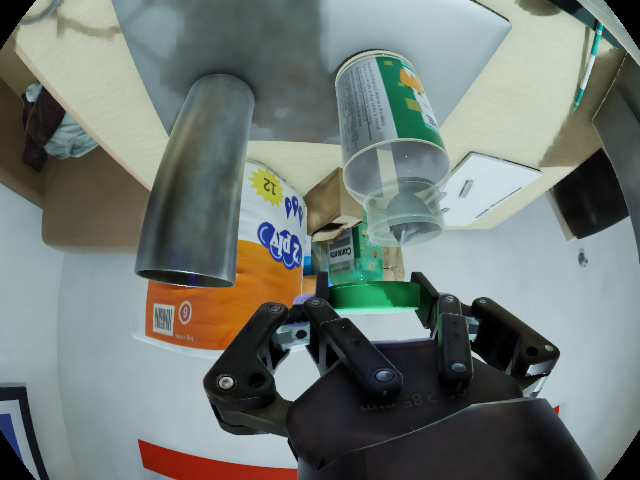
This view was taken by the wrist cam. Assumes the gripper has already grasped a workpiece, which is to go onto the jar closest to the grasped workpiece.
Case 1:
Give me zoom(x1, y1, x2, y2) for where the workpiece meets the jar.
zoom(200, 140, 450, 390)
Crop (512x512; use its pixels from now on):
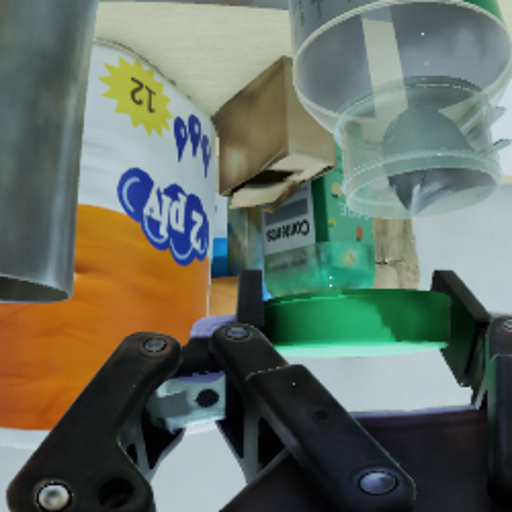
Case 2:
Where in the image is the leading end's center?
(353, 306)
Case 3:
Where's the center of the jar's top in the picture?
(423, 196)
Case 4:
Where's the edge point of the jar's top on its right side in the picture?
(500, 188)
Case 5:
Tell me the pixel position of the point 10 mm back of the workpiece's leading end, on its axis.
(354, 339)
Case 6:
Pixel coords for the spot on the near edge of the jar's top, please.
(427, 167)
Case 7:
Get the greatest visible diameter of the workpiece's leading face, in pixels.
194
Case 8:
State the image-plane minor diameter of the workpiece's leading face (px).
29
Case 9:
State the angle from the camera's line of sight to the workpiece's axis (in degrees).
82
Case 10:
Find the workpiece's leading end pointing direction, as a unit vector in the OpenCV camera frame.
[0.02, -0.94, 0.34]
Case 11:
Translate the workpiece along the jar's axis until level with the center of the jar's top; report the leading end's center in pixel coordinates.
(346, 199)
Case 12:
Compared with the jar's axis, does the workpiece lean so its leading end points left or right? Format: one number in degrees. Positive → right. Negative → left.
1
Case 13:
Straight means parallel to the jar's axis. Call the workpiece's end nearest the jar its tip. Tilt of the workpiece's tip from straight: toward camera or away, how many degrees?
Away, 2°
